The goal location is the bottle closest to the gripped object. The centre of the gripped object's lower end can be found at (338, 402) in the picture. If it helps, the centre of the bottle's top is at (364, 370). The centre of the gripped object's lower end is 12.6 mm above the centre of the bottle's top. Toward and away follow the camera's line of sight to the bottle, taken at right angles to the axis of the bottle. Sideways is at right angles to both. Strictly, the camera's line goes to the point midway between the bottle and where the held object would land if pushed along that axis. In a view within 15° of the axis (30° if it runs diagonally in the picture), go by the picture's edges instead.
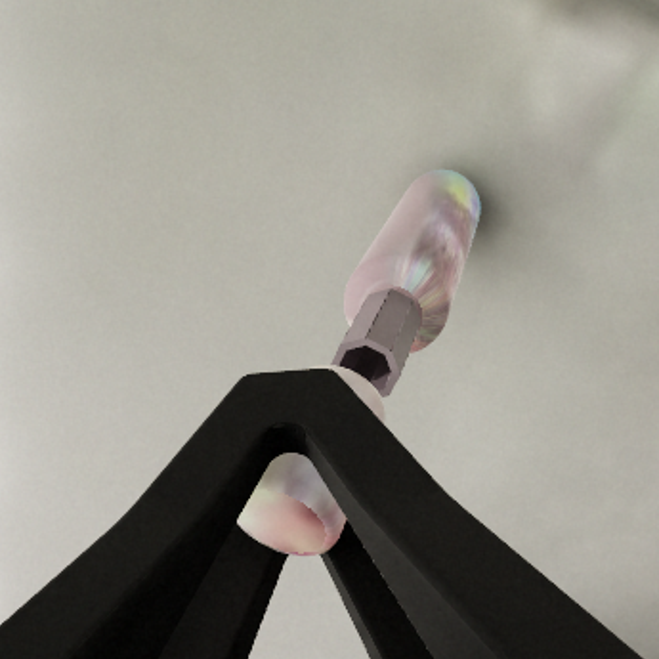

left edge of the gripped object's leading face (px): (291, 380)
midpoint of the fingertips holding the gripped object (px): (294, 423)
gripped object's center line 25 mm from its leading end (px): (282, 517)
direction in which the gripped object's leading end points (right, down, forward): [0.33, -0.69, 0.64]
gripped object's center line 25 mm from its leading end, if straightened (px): (291, 495)
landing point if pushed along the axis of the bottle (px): (355, 366)
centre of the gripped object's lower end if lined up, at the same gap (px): (347, 406)
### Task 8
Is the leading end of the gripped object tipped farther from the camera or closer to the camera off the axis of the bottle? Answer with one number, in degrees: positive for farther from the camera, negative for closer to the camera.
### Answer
-12
